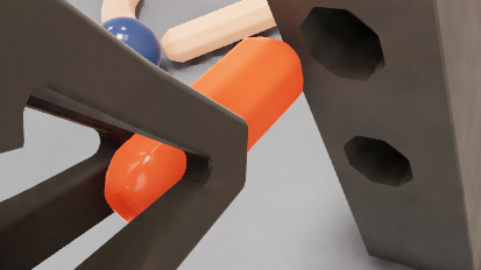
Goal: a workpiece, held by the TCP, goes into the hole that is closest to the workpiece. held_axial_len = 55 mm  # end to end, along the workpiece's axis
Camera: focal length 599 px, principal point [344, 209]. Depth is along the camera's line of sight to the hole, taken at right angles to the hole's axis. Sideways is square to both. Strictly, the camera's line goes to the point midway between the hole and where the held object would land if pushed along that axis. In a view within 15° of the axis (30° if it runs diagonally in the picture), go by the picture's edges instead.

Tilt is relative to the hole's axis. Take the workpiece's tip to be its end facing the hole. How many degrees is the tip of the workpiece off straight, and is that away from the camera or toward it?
9°, away from the camera
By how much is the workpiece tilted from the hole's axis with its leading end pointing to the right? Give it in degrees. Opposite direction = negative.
+7
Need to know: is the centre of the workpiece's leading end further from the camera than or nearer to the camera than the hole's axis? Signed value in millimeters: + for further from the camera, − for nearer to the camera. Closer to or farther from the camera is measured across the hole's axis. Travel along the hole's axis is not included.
+9
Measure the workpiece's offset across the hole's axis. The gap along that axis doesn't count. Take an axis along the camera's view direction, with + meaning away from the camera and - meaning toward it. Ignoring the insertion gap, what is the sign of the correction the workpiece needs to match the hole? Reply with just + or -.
-
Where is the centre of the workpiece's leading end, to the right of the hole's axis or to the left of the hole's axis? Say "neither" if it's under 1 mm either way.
left
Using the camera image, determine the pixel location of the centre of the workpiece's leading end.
[281, 59]
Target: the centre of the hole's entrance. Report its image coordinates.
[342, 45]
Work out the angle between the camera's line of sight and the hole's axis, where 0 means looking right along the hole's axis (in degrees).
50°
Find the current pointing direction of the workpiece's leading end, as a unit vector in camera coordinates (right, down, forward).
[0.46, -0.66, 0.60]
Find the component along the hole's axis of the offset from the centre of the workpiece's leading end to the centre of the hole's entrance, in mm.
7 mm
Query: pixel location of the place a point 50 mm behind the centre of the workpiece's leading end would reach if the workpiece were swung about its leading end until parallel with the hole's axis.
[163, 225]
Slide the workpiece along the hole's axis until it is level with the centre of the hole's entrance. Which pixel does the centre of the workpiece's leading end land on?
[295, 41]
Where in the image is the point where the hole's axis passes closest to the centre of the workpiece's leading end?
[329, 65]
